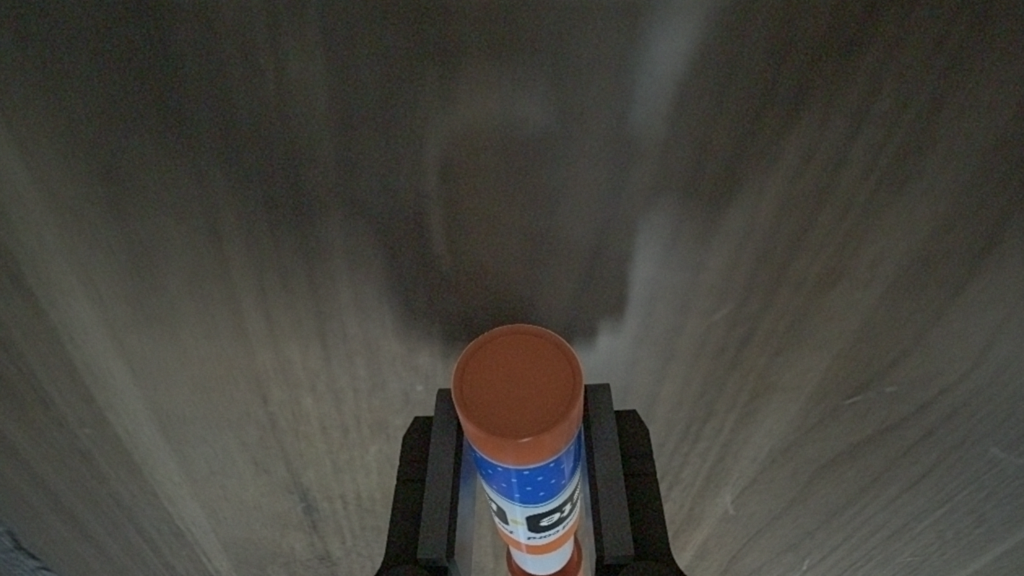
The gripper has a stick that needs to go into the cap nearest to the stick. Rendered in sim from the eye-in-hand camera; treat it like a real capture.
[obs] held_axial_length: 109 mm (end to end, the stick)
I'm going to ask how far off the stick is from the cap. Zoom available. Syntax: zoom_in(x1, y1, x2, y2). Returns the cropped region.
zoom_in(450, 326, 700, 576)
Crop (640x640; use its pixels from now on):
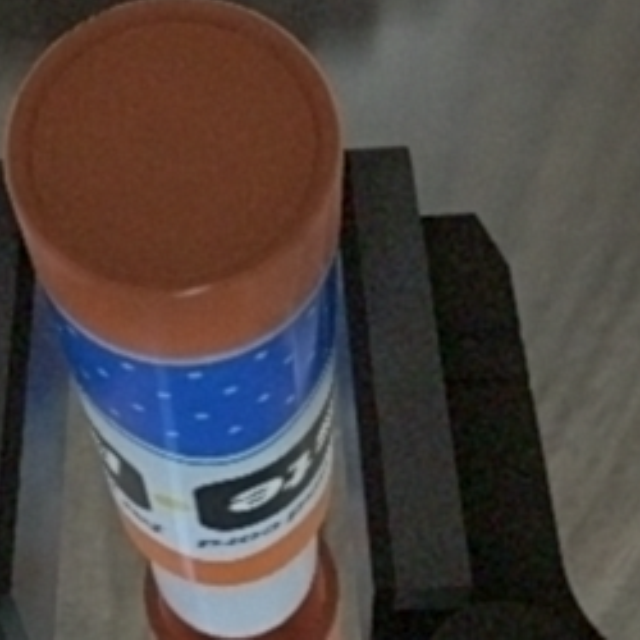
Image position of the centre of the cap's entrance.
(241, 585)
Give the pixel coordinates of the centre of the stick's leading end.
(233, 549)
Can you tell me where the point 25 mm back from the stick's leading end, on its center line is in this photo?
(224, 489)
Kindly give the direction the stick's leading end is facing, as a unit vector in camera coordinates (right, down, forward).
[0.08, 0.59, 0.80]
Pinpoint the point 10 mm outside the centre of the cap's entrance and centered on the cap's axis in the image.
(237, 551)
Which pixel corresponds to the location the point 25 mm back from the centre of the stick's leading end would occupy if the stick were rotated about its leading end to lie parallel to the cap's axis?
(222, 452)
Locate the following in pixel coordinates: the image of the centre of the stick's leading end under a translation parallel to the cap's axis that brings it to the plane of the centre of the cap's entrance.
(236, 572)
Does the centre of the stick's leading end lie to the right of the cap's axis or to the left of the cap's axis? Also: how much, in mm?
Left, 0.4 mm
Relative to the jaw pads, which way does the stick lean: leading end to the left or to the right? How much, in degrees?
Right, 0.2 degrees
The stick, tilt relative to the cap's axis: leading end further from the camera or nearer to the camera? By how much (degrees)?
Further, 9.9 degrees
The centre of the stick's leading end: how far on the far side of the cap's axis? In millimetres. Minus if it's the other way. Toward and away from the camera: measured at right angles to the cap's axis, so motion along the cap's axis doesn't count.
1.7
